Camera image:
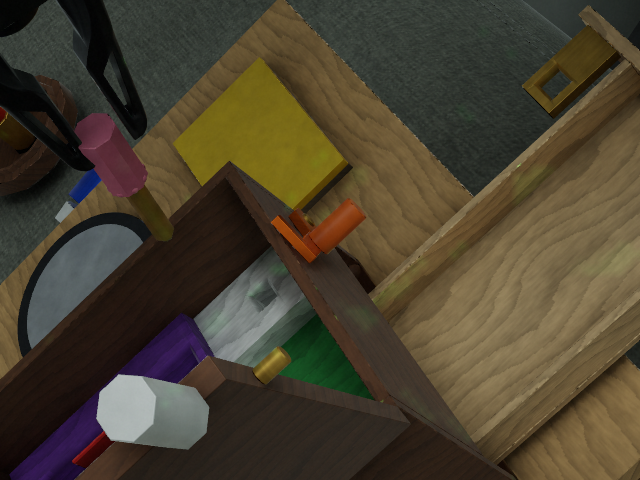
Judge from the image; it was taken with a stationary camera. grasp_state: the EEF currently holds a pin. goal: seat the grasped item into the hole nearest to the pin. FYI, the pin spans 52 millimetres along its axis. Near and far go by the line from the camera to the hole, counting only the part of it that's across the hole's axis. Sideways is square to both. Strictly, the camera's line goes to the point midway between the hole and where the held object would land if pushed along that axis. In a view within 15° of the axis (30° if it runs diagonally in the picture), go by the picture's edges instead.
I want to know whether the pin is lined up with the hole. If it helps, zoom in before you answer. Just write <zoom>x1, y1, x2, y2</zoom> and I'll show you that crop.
<zoom>10, 100, 340, 430</zoom>
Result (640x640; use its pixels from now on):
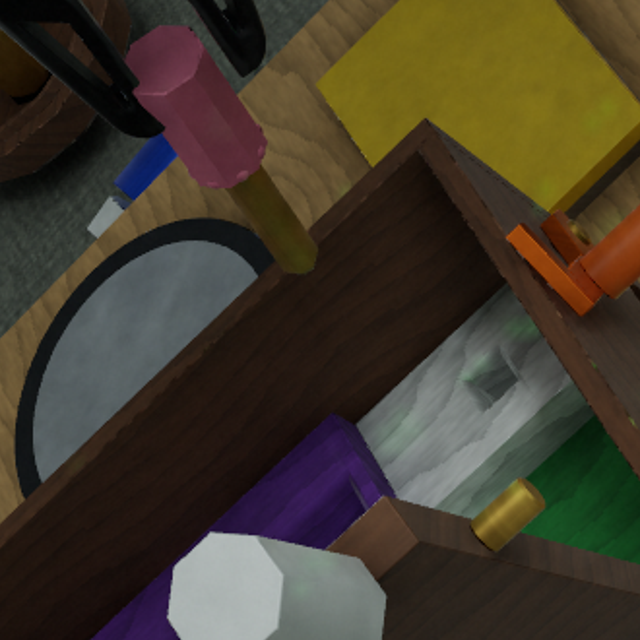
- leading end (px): (304, 265)
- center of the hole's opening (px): (489, 378)
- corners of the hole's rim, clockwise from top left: (461, 378), (497, 345), (518, 377), (482, 411)
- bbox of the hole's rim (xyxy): [461, 345, 518, 411]
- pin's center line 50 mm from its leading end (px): (167, 67)
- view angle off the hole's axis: 42.7°
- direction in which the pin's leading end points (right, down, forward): [0.27, 0.51, 0.81]
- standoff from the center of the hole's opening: 52.7 mm
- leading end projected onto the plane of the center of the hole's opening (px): (506, 399)
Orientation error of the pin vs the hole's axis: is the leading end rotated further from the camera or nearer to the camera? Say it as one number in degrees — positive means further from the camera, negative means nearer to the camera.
10.4
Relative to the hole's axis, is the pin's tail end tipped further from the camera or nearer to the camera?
nearer
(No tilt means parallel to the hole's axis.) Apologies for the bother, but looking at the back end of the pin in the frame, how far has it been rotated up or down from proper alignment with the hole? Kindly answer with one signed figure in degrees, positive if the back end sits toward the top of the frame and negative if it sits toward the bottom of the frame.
+13.3°
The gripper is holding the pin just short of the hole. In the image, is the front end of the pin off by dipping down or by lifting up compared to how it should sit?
down
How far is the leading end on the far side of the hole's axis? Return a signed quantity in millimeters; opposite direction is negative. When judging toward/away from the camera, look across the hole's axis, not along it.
-5.7
